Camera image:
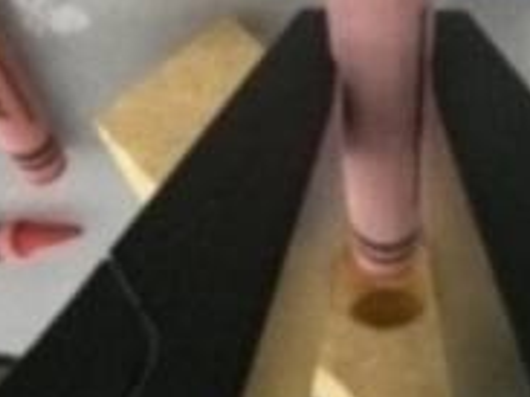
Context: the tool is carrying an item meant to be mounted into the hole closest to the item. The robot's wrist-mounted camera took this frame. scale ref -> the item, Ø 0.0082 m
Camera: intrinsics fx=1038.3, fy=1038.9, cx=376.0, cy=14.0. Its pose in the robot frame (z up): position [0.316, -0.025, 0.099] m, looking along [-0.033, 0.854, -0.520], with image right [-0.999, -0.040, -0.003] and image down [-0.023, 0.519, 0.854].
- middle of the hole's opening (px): (384, 277)
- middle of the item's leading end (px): (386, 250)
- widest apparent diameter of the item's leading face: 66 px
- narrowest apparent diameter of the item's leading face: 63 px
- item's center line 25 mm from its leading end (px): (384, 167)
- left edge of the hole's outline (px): (332, 281)
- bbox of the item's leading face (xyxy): [354, 218, 419, 282]
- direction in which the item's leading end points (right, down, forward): [0.02, 0.53, 0.85]
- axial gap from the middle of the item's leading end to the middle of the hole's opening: 1.2 mm
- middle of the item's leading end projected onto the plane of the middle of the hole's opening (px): (387, 253)
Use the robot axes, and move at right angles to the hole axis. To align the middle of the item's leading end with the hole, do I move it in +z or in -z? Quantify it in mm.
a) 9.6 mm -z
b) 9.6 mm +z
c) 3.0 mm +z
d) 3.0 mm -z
c
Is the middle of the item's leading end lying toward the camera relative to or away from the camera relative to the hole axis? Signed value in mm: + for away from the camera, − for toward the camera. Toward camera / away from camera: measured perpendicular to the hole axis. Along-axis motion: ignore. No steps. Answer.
3.0
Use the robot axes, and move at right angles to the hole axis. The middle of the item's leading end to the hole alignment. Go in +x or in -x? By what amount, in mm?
+x, 0.3 mm
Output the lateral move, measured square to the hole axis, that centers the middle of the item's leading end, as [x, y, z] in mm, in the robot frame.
[0.3, 0.0, 3.0]
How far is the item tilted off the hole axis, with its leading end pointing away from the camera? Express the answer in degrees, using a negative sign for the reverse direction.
-1
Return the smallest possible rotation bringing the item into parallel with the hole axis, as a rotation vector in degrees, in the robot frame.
[-1, 0, 1]
